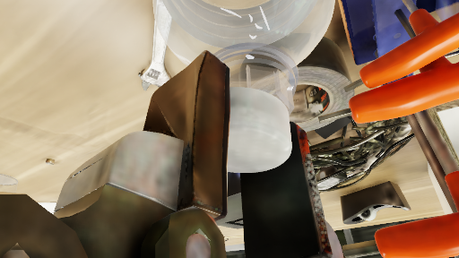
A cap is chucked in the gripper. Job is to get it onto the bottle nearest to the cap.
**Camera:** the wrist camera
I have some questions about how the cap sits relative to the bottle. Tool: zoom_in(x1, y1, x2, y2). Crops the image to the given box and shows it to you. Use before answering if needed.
zoom_in(140, 40, 310, 210)
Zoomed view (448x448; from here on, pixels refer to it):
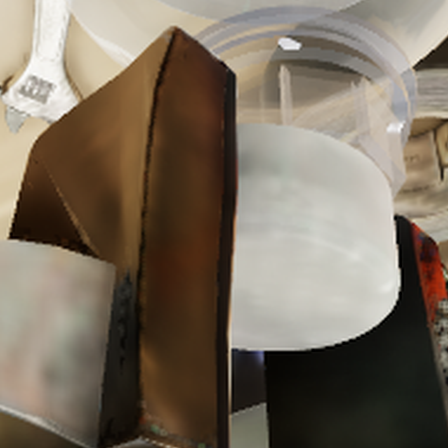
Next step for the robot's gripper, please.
Swing the cap's rear end 5 deg to the right, pivoting on its leading end. Shift the cap 4.1 mm to the right. Then slide it straight on.
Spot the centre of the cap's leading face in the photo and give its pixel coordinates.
(261, 205)
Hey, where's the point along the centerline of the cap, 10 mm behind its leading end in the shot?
(255, 290)
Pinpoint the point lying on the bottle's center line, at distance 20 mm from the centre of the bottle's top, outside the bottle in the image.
(312, 371)
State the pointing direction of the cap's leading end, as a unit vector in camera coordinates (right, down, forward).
[0.08, -0.85, 0.52]
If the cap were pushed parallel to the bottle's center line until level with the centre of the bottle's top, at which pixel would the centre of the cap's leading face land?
(261, 191)
